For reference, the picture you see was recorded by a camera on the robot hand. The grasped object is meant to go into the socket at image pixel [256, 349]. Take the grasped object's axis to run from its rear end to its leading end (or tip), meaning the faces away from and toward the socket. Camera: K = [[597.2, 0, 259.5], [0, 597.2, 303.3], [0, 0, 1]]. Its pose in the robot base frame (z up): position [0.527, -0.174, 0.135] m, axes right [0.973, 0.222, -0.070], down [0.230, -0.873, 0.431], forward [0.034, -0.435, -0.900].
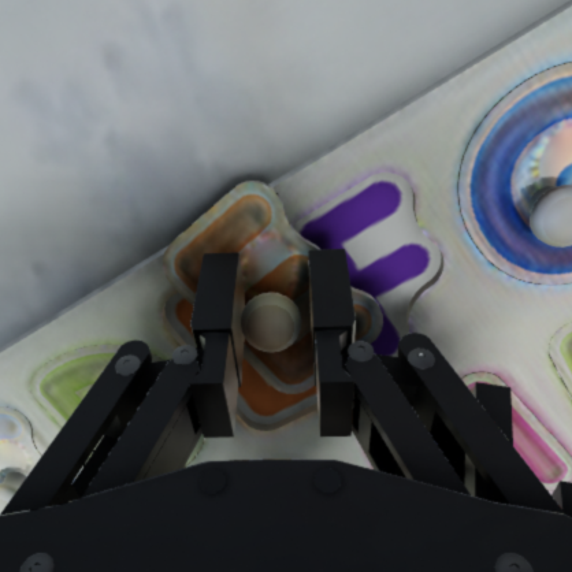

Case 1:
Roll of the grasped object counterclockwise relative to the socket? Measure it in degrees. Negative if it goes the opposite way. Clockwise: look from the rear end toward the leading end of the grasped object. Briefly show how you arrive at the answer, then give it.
Across its leading end, its midline runs from [202, 213] to [340, 360]
Matched to the socket, that would run from [213, 204] to [329, 368]
So it's rolled about 8° counterclockwise
Answer: 8
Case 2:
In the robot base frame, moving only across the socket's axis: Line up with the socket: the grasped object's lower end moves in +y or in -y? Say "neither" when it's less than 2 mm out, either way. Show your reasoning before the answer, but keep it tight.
Move right ≈ -2.1 mm, along [0.99, 0.11, 0.00]
Move away from the camera ≈ 20.1 mm, along [0.11, -0.99, 0.00]
y: -2.1 × 0.11 + 20.1 × -0.99 = -20.1 mm
Answer: -y
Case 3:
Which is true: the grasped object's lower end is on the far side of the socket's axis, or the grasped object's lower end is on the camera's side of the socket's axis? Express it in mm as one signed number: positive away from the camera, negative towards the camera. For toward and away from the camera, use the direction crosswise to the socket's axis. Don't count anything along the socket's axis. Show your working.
Leading end at [273, 289], socket at [256, 349]
Gap along the axis ≈ 7.2 mm
Pushed straight in, it lands at [275, 277]
Its miss has a component of 74.4 px towards the camera
Scale that way ≈ 3.71 px/mm
Offset = 74.4 / 3.71 = 20.1 mm
Answer: -20.1
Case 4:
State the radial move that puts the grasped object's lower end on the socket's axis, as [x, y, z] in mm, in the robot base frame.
[0.1, -20.2, 0.0]
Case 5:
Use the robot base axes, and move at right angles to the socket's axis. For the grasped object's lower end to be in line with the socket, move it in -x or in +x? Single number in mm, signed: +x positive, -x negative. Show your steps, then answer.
Move right ≈ -2.1 mm, along [0.99, 0.11, 0.00]
Move away from the camera ≈ 20.1 mm, along [0.11, -0.99, 0.00]
x: -2.1 × 0.99 + 20.1 × 0.11 = 0.1 mm
Answer: 0.1
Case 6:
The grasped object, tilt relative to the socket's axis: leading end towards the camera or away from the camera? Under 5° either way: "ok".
Away
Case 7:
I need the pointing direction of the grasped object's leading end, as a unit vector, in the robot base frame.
[0.02, -0.12, -0.99]
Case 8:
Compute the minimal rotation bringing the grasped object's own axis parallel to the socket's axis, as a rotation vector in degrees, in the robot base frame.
[7, 1, 0]
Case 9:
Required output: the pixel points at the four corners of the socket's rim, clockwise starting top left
[149, 310], [254, 242], [360, 388], [258, 440]
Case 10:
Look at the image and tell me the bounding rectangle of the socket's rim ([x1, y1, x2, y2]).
[149, 242, 360, 440]
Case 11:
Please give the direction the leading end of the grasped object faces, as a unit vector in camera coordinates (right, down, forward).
[0.06, -0.32, 0.95]
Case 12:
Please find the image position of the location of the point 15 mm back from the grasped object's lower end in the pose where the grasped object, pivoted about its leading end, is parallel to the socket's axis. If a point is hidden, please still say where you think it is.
[270, 320]
